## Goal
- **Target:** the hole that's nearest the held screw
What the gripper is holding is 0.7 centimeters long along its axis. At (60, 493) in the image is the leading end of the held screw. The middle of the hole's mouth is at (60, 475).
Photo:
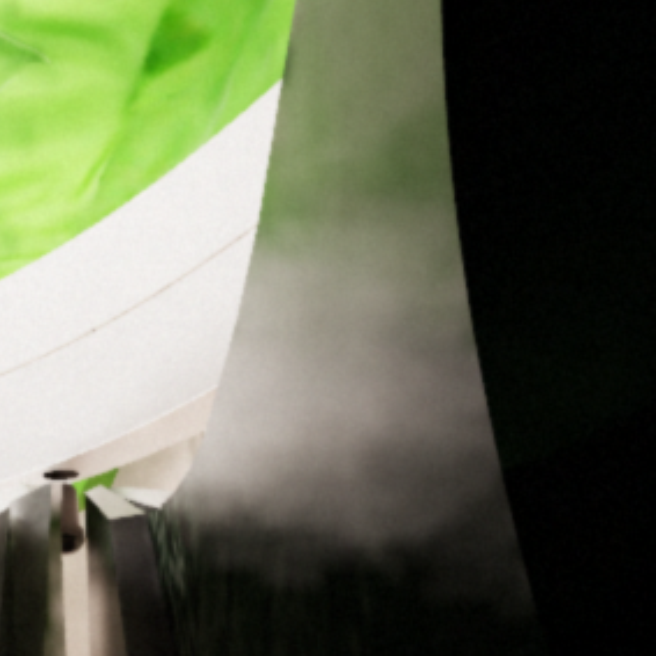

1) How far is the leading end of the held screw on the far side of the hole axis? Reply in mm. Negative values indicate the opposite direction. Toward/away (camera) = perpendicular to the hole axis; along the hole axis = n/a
+0.8
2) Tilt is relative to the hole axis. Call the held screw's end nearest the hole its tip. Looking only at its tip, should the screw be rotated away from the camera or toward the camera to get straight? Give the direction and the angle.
Toward the camera, 22°
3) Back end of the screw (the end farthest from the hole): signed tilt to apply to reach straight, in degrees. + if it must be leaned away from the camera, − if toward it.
22°
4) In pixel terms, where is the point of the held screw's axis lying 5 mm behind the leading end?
(63, 529)
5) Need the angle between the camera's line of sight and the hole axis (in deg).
75 degrees
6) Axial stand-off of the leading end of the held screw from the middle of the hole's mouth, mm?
2.0 mm
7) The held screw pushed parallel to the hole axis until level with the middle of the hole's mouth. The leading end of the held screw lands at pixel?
(59, 476)
